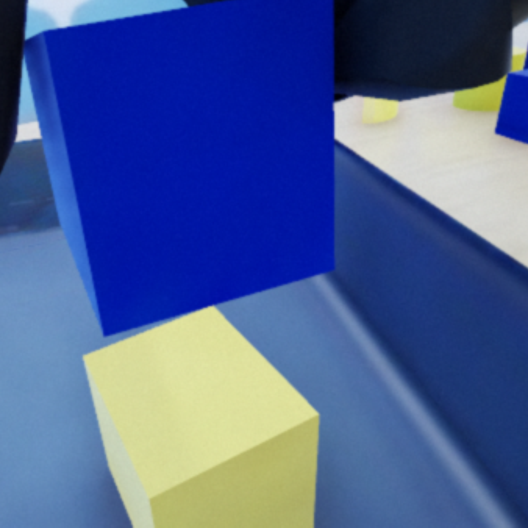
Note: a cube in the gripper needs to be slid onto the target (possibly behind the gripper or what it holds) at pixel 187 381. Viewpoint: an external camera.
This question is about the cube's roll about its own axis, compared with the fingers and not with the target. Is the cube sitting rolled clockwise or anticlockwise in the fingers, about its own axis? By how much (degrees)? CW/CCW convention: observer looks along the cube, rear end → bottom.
7° clockwise
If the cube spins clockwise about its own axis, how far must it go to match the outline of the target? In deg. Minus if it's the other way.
-6
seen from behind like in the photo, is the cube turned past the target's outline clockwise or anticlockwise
clockwise
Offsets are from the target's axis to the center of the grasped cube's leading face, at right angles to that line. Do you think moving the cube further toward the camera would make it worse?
No
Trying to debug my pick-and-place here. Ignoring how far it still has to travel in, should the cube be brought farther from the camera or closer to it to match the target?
Closer
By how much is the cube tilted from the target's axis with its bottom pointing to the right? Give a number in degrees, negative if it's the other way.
2
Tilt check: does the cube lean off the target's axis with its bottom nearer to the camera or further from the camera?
nearer
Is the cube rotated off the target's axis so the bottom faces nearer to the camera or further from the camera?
nearer
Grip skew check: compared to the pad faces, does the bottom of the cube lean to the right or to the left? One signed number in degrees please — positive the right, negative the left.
1
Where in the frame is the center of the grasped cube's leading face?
(167, 240)
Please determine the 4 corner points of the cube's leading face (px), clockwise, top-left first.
(59, 220), (202, 186), (335, 270), (103, 337)
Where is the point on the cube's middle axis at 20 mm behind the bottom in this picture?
(148, 101)
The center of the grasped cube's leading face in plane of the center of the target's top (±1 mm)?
no
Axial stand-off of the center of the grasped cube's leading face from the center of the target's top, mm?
26.3 mm
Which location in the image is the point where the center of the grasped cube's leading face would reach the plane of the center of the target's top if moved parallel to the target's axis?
(181, 374)
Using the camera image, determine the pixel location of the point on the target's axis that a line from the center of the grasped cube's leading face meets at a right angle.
(174, 244)
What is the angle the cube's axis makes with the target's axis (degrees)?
6
